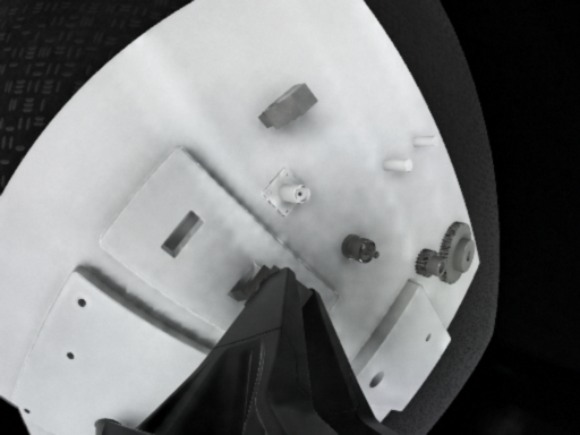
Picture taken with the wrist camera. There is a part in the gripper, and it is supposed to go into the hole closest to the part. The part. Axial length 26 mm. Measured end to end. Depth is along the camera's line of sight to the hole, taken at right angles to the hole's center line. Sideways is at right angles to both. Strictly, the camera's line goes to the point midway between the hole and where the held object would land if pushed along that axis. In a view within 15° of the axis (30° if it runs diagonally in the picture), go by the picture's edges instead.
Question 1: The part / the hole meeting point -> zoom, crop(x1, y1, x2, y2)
crop(200, 210, 320, 330)
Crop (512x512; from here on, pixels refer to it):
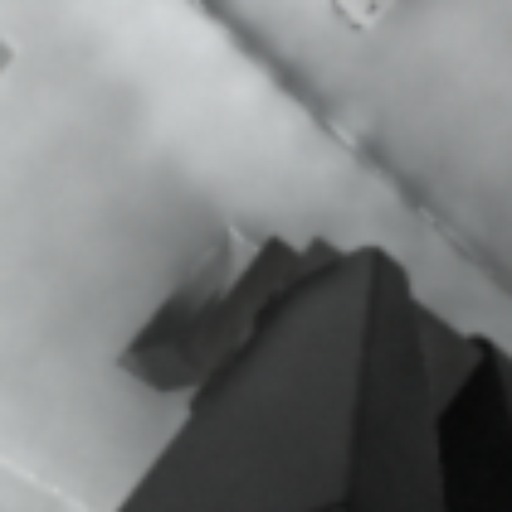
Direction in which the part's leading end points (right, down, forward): [-0.50, -0.13, 0.86]
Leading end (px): (252, 314)
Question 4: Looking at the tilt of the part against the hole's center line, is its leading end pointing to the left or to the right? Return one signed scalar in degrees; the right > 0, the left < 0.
-1
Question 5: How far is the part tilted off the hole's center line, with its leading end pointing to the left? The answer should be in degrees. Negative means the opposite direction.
1
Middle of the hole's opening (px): (204, 319)
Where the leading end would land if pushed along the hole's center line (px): (246, 309)
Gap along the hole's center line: 2 mm
